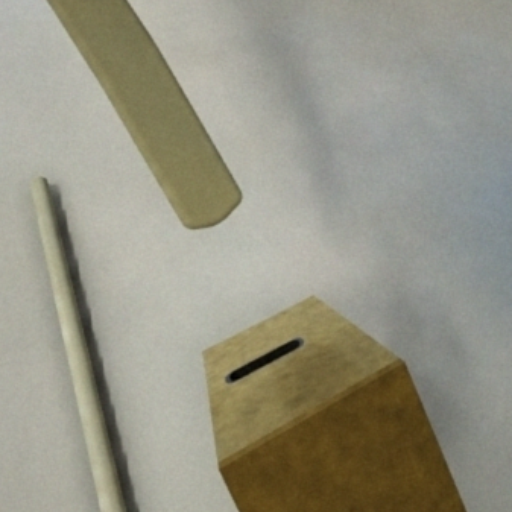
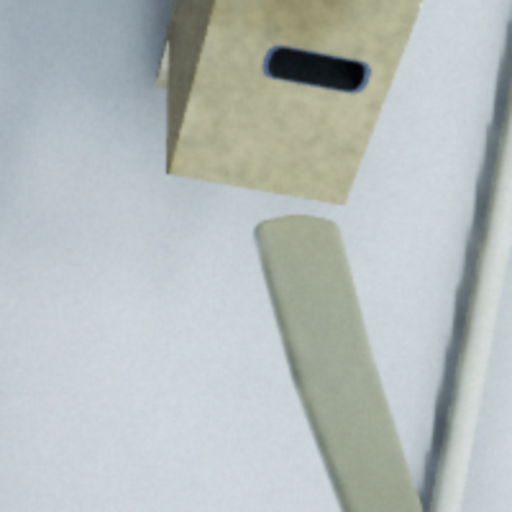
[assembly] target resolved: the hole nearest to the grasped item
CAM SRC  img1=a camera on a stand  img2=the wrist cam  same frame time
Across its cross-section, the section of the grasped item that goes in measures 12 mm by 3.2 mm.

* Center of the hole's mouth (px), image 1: (265, 359)
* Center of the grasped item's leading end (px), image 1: (220, 222)
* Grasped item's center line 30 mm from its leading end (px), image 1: (134, 64)
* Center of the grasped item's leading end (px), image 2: (293, 220)
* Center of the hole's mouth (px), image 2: (316, 69)
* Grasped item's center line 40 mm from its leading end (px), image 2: (339, 424)
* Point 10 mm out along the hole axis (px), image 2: (318, 121)
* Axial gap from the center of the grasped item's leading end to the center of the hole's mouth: 25.4 mm
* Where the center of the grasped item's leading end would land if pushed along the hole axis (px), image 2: (289, 86)
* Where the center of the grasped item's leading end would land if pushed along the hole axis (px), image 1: (276, 346)

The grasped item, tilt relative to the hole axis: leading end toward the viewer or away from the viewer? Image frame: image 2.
Away

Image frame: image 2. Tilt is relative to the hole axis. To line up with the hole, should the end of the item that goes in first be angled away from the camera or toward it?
toward

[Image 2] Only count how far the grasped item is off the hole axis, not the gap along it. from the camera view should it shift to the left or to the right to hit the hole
to the right

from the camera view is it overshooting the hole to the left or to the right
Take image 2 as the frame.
to the left

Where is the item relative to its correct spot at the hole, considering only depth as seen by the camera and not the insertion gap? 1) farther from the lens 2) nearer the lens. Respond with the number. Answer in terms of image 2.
1

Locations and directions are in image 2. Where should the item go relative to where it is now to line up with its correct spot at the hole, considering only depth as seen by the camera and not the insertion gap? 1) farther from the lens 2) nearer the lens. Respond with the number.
2

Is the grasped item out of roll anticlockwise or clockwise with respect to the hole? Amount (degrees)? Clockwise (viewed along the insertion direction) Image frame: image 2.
Anticlockwise, 8.0°

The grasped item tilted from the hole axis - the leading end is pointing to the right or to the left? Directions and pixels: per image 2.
Left

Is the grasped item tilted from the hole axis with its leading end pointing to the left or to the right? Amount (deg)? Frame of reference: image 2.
Left, 7.4°

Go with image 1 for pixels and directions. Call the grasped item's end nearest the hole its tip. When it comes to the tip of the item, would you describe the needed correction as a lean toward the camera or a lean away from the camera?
Toward

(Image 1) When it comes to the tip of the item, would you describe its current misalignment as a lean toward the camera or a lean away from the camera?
Away
